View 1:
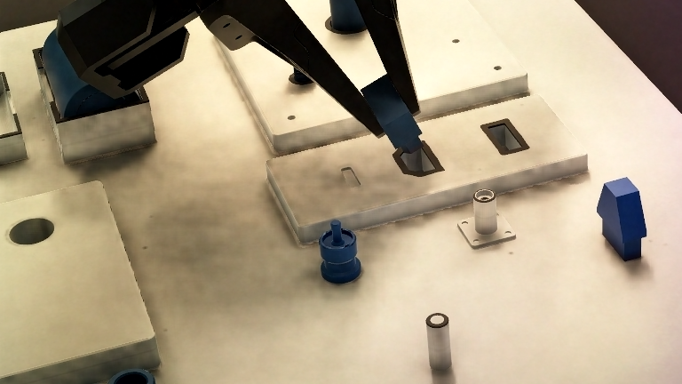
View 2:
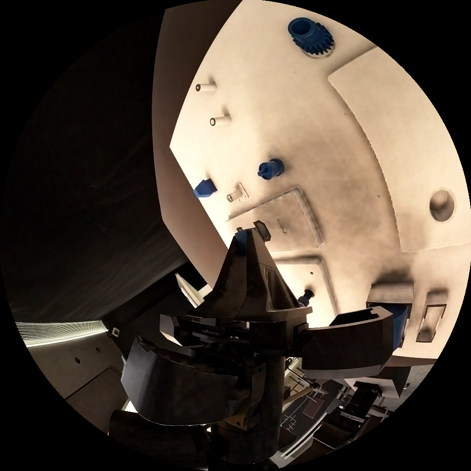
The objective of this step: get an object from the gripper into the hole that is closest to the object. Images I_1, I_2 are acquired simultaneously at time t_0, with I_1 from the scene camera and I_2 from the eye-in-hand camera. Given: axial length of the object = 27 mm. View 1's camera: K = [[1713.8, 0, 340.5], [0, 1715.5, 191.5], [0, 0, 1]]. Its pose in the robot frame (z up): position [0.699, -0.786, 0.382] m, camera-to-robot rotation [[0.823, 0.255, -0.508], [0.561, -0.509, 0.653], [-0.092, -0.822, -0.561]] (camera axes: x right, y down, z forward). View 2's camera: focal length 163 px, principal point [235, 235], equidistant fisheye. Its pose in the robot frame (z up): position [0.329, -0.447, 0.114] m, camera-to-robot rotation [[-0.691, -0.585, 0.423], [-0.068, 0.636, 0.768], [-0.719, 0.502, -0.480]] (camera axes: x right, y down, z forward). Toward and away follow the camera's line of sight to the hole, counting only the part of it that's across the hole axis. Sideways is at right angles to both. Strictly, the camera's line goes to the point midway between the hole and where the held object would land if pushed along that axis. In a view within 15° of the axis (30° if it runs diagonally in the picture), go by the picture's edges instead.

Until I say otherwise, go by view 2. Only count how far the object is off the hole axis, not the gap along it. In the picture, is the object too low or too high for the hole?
It's too low in the picture.
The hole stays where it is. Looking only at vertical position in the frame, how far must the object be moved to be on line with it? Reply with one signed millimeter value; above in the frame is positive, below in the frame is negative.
+3.5 mm
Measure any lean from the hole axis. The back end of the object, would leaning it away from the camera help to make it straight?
Yes
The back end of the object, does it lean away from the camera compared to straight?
No
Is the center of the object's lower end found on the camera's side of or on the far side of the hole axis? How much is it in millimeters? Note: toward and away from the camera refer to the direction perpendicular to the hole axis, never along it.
camera's side, 1.4 mm
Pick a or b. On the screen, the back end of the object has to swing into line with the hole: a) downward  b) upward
a
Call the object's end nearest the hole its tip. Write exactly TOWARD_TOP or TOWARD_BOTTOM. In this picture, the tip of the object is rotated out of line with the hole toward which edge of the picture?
TOWARD_BOTTOM
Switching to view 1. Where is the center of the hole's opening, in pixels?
[416, 159]
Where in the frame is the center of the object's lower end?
[406, 136]
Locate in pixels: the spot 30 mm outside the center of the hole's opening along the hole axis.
[411, 93]
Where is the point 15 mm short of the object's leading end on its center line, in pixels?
[394, 116]
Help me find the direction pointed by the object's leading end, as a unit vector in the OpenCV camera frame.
[0.34, 0.48, 0.81]
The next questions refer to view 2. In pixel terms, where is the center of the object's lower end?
[259, 238]
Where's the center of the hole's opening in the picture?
[262, 231]
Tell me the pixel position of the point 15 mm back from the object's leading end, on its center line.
[251, 240]
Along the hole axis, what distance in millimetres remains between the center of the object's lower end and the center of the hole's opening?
9.6 mm
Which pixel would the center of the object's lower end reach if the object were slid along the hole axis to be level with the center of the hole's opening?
[265, 233]
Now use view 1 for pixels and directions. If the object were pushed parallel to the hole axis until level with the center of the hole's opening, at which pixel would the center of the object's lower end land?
[408, 157]
